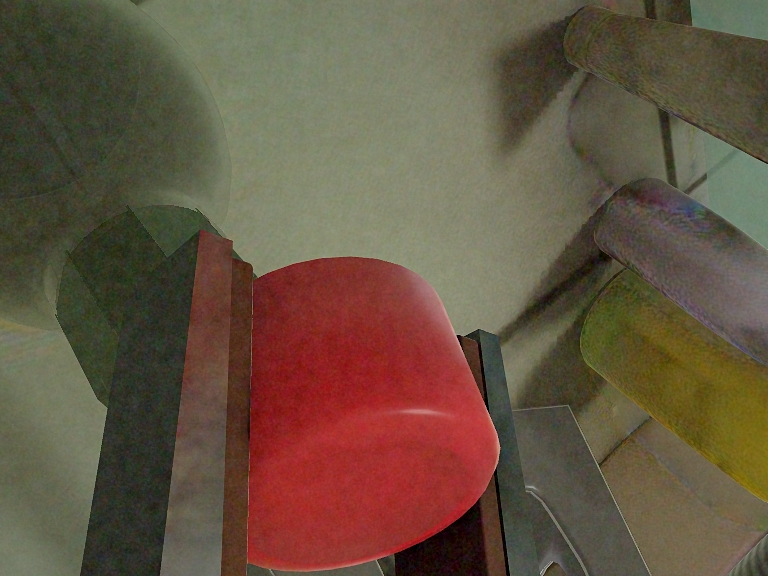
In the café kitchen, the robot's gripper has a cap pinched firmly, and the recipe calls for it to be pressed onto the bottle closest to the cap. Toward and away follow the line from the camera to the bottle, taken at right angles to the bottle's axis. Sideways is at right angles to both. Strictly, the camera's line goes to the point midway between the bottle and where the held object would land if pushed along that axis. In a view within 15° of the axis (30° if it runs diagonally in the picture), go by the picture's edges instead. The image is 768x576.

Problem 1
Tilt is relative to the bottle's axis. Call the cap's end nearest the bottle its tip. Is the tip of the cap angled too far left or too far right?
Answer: Too far right

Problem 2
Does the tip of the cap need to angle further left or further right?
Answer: Further left

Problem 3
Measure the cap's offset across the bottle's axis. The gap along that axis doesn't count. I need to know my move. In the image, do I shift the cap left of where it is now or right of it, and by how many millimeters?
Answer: Left of it, 13 mm

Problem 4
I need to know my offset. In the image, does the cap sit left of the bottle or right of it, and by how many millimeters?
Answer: Right of it, 13 mm

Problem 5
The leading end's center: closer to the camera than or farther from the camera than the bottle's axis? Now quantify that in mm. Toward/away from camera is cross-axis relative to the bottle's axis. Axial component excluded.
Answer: 0 mm

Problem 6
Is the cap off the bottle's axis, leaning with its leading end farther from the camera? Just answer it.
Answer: No

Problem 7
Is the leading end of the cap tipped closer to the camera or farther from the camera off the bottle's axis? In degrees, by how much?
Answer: 4° closer
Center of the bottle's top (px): [199, 358]
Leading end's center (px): [316, 339]
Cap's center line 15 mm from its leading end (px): [344, 443]
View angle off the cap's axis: 51°
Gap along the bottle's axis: 10 mm
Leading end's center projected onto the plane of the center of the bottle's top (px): [278, 296]
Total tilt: 20°
